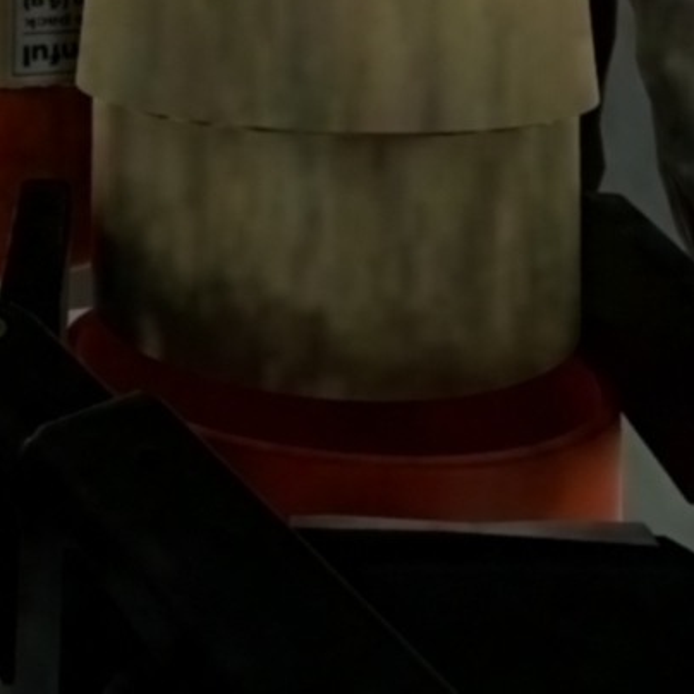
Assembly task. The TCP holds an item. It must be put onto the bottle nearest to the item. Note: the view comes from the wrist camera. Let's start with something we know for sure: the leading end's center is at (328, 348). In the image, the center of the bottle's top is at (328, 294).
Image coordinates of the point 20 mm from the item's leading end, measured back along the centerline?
(325, 501)

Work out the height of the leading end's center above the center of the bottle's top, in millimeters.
5.2 mm

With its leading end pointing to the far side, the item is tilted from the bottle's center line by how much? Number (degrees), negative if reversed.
5

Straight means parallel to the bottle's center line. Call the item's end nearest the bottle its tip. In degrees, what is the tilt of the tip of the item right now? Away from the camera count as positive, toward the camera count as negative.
+5°

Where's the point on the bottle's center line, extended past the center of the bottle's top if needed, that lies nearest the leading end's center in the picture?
(328, 330)

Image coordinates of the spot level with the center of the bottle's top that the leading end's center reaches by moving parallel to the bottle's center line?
(328, 310)

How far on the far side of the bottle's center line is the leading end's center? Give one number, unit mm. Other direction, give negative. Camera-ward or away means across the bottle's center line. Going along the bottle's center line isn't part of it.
-6.4

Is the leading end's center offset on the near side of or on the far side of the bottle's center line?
Near side

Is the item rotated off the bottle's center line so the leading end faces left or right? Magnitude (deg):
Right, 1 deg

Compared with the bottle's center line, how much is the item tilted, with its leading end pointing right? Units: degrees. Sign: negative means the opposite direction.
1
